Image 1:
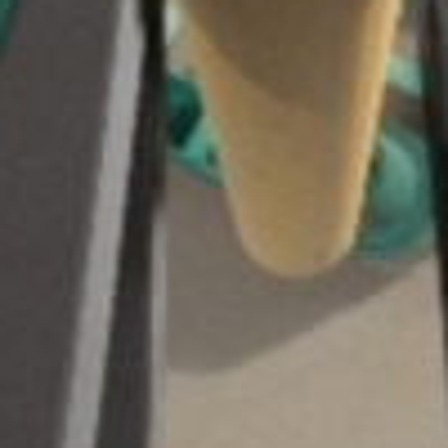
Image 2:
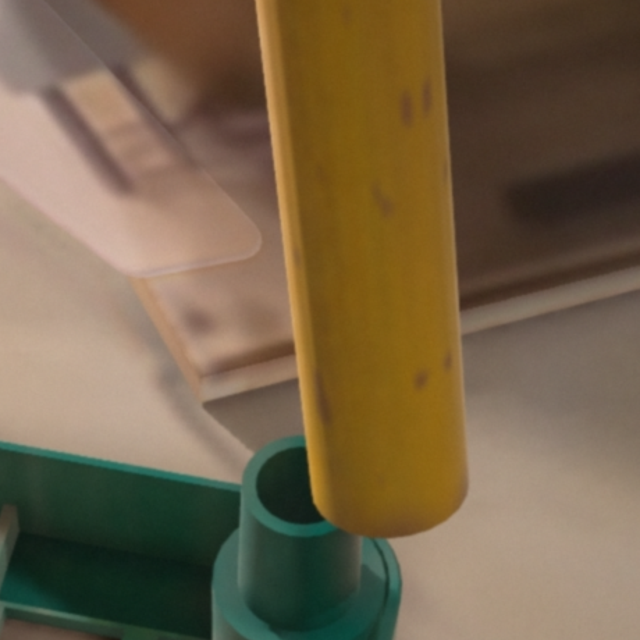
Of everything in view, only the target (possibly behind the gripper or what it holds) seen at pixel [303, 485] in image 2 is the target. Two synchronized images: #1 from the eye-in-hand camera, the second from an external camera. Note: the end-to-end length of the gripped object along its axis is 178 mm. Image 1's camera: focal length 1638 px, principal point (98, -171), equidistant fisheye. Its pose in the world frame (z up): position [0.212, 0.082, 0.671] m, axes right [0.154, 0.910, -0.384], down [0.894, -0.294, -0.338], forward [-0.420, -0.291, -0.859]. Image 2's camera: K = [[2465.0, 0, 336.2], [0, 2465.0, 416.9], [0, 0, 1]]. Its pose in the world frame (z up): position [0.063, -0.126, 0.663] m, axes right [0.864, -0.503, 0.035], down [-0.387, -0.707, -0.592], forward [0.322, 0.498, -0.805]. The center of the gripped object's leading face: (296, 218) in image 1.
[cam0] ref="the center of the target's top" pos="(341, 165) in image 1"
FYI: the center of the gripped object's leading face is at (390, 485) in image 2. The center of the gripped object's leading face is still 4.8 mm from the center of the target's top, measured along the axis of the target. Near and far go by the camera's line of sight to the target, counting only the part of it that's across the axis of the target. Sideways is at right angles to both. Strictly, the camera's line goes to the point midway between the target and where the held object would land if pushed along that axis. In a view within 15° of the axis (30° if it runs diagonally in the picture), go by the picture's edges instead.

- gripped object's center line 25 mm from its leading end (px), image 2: (376, 325)
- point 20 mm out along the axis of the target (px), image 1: (309, 146)
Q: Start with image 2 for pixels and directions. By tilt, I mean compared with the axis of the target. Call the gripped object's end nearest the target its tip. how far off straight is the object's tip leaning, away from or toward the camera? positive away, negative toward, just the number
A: -13.8°
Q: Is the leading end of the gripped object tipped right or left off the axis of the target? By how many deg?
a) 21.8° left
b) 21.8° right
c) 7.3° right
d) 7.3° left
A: c
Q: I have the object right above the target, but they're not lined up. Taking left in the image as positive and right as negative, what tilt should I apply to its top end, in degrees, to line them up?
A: -7.3°
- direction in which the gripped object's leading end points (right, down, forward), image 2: [0.08, 0.77, 0.63]
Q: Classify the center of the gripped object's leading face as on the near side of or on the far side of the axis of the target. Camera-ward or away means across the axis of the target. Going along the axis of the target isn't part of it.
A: near side
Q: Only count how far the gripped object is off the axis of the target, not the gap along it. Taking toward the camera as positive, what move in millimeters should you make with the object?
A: -2.4 mm
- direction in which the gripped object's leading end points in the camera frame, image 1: [0.12, 0.38, 0.92]
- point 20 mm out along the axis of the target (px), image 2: (307, 390)
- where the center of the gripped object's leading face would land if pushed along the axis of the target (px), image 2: (388, 506)
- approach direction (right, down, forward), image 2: [-0.03, 0.59, 0.81]
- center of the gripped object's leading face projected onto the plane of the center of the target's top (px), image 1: (304, 221)
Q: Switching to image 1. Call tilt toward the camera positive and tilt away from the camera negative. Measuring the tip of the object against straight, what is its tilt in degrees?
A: -12.9°
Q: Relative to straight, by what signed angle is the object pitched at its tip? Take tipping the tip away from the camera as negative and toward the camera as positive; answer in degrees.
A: -12.9°
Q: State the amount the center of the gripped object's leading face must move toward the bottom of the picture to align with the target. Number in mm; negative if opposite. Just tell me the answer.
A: -11.1
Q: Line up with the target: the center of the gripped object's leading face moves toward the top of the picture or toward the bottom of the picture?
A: up
